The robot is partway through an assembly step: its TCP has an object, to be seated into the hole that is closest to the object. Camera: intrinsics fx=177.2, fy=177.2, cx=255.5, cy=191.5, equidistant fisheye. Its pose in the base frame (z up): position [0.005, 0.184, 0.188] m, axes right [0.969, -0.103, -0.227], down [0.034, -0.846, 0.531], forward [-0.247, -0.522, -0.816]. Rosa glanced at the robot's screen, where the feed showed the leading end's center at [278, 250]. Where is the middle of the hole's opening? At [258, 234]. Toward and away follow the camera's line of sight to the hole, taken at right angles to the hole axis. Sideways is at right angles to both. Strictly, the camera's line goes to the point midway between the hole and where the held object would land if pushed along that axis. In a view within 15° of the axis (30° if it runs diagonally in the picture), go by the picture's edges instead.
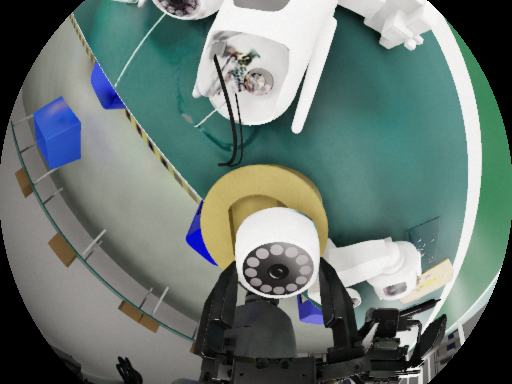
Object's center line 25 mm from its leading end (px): [278, 268]
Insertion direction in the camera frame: [0.26, -0.14, 0.96]
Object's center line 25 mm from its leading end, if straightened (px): [273, 265]
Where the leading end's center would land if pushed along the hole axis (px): [281, 239]
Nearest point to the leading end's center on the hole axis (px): [251, 244]

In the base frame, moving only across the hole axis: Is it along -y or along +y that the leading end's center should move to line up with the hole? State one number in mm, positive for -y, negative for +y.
-3.0

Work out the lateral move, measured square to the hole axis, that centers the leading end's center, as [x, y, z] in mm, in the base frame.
[-24.1, 3.0, -1.6]

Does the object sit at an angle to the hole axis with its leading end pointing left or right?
Left

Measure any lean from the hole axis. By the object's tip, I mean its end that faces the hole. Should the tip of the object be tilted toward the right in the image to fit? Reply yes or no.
yes

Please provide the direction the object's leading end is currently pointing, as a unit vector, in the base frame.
[-0.14, -0.30, -0.94]
